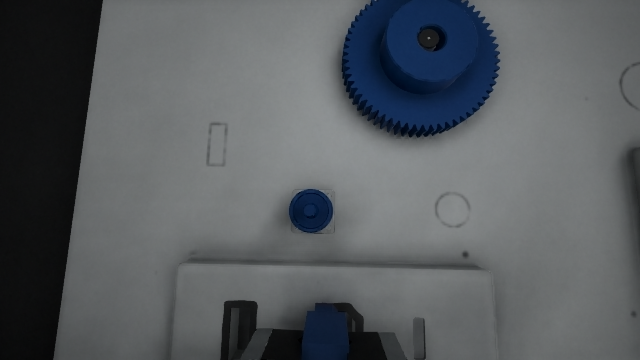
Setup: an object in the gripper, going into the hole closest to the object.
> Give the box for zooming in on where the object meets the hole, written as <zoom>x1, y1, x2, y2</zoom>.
<zoom>270, 250, 380, 360</zoom>
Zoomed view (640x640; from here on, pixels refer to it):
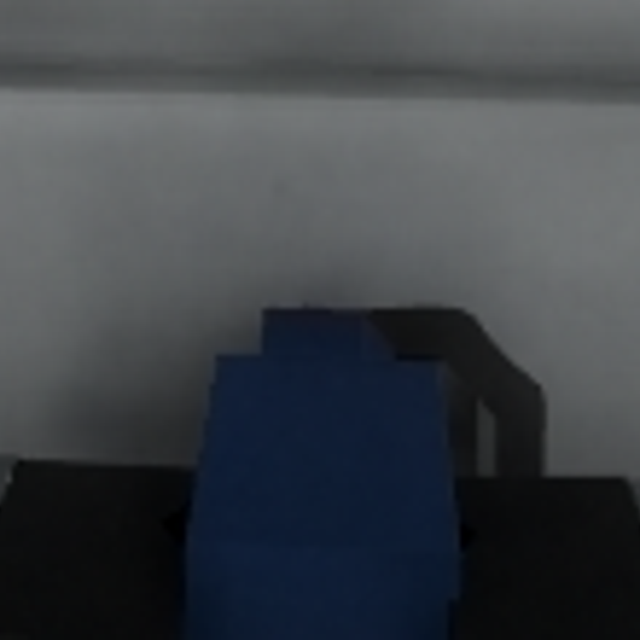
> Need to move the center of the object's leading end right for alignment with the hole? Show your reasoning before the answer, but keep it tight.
Leading end at [326, 447], hole at [415, 514]
Gap along the axis ≈ 1.1 mm
Pushed straight in, it lands at [326, 439]
Its miss has a component of 84.3 px left
Scale that way ≈ 16.26 px/mm
Offset = 84.3 / 16.26 = 5.2 mm
Final answer: yes
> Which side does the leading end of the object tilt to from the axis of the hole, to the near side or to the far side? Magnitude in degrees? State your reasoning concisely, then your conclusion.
Leading end at [326, 447]
10 mm back along its center line: [323, 549]
If it were straight, that would be at [326, 526]
The difference has a component of 24.1 px to the far side
At about 19.68 px/mm, that's 24.1 / 19.68 = 1.2 mm
Its tail end leans asin(1.2 / 10) = 7° that way, so its leading end points to the near side
Final answer: near side, 7 deg
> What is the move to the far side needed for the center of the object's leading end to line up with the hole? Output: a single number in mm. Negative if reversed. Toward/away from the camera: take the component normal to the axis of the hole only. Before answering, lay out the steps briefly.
Leading end at [326, 447], hole at [415, 514]
Gap along the axis ≈ 1.1 mm
Pushed straight in, it lands at [326, 439]
Its miss has a component of 80.4 px to the near side
Scale that way ≈ 17.34 px/mm
Offset = 80.4 / 17.34 = 4.6 mm
Final answer: 4.6
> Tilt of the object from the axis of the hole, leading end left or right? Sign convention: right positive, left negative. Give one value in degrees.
1
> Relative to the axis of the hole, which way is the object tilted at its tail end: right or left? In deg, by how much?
left, 1 deg
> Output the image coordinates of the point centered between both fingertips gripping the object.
[321, 591]
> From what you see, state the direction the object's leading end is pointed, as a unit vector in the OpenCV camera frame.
[0.04, 0.00, 1.00]
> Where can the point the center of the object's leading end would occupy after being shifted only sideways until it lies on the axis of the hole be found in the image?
[416, 523]
